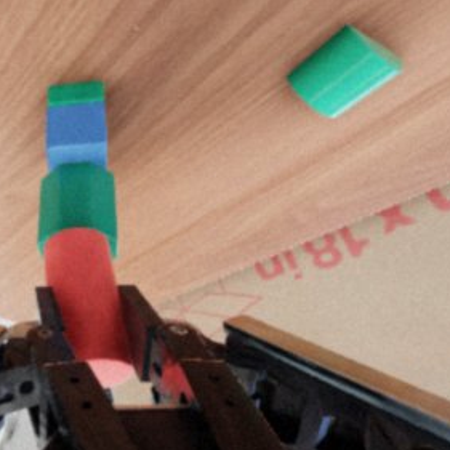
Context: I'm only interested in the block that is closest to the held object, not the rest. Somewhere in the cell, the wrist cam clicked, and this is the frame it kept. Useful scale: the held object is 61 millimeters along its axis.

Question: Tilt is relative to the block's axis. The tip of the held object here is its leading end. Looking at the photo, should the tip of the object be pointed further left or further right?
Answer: It should be pointed further right.

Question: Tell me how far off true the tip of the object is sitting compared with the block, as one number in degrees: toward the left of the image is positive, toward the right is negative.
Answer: 5°

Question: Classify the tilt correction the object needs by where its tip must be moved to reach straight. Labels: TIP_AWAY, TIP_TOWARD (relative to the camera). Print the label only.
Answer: TIP_TOWARD

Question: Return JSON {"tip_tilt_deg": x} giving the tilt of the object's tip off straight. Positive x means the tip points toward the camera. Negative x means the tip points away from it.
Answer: {"tip_tilt_deg": -6}

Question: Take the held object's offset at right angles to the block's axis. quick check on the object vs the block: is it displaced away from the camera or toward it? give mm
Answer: toward the camera, 8.4 mm
